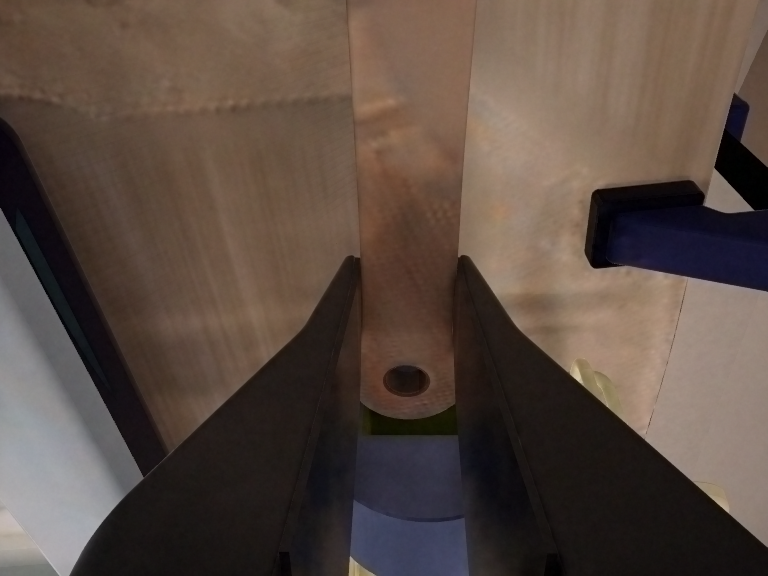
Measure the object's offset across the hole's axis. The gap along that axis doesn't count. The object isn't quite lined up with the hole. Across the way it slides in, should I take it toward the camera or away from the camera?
away
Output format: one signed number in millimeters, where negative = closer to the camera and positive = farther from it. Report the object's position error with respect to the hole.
-2.6
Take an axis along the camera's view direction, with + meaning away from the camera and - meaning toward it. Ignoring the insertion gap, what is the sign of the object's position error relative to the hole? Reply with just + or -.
-
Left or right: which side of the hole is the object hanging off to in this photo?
left
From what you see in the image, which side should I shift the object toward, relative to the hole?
The right
